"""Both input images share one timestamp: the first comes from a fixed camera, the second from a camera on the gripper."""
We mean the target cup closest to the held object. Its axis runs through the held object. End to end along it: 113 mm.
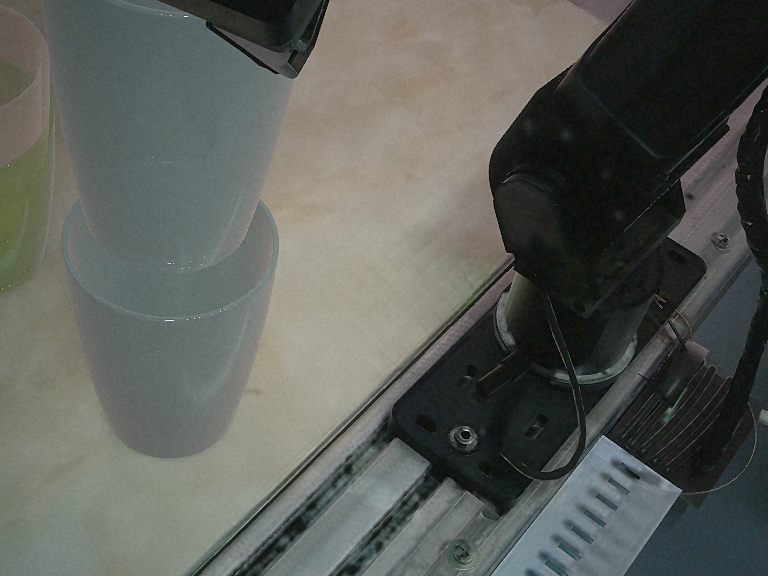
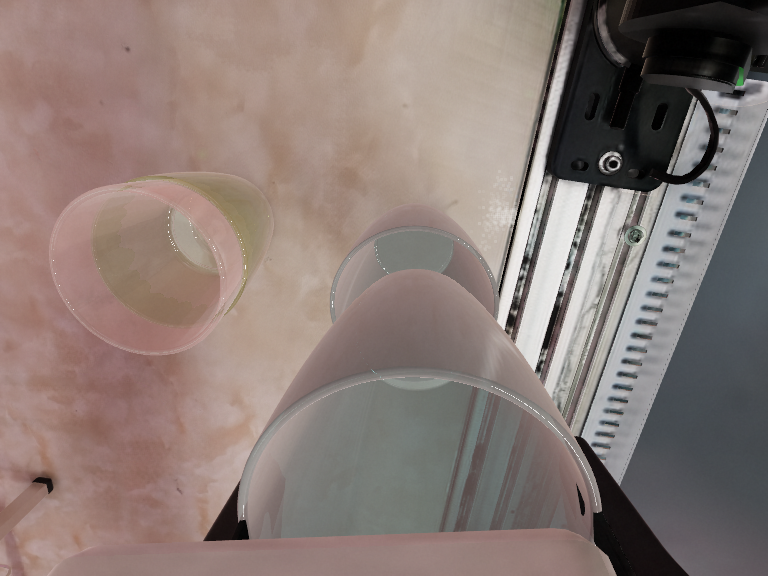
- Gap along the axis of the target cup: 15.0 mm
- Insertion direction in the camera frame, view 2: [0.06, -0.36, 0.93]

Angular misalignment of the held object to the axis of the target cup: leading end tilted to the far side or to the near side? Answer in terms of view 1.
Near side

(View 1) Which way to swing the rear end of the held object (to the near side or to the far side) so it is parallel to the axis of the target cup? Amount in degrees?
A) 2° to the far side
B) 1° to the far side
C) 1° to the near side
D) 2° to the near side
D
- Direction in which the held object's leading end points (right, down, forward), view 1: [-0.17, 0.67, 0.73]
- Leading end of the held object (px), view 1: [168, 216]

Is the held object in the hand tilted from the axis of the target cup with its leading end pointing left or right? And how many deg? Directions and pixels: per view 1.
Left, 2°

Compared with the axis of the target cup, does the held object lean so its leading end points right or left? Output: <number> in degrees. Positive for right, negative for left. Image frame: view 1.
-2
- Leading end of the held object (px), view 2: [415, 330]
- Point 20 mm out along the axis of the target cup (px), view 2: [413, 327]
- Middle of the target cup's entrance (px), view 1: [172, 236]
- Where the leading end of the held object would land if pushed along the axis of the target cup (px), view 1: [168, 244]
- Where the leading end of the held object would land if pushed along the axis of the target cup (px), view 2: [415, 316]

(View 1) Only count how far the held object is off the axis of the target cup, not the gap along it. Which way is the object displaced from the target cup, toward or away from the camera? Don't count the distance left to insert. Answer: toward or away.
toward

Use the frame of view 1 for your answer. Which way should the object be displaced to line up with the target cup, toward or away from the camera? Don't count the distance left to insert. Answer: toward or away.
away
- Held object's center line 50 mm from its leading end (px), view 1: [173, 107]
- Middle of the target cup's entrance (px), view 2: [413, 309]

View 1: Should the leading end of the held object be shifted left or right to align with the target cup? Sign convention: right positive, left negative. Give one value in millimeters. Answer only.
1.4
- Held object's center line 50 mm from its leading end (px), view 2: [415, 387]
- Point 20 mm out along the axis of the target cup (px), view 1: [172, 199]

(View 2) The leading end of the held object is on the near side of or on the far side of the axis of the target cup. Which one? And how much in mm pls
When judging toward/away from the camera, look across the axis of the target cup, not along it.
Far side, 3.9 mm

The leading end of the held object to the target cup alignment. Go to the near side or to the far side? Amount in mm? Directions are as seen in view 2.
Near side, 3.9 mm

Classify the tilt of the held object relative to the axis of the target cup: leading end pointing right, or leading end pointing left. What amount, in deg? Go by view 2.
0°
